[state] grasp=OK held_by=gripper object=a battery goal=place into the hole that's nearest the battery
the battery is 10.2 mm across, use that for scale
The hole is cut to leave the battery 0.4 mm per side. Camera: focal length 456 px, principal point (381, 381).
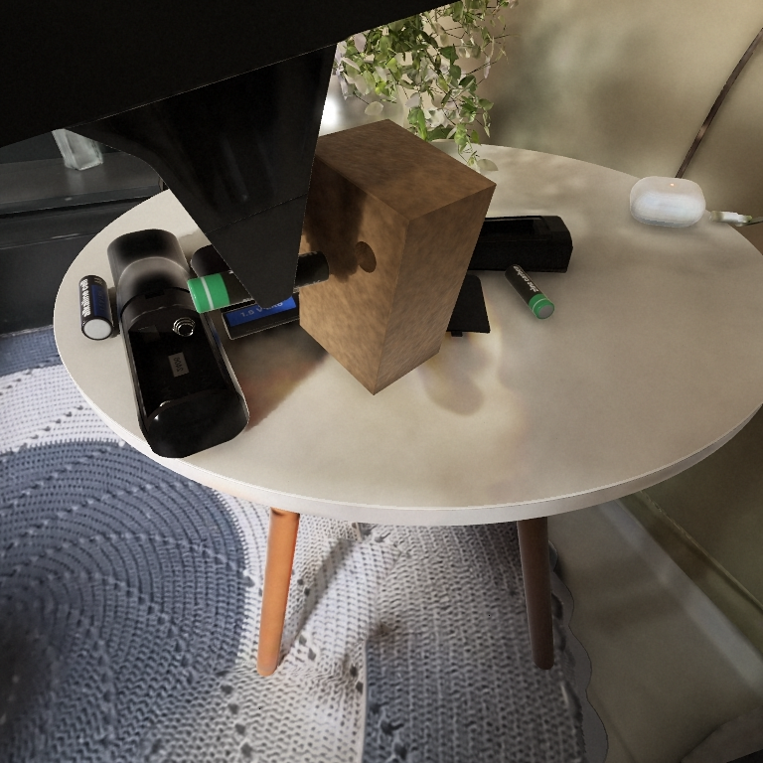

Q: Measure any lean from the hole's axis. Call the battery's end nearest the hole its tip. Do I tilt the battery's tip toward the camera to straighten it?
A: No.
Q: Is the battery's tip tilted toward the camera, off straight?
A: Yes.
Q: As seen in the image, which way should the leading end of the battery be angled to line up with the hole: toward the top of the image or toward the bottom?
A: top
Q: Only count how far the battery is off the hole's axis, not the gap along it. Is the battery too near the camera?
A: No
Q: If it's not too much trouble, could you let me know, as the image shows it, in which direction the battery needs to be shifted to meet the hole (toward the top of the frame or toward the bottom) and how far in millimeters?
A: Toward the bottom of the frame, 2.9 mm
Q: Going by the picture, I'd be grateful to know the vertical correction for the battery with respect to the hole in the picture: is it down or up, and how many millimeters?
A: Down, 2.9 mm
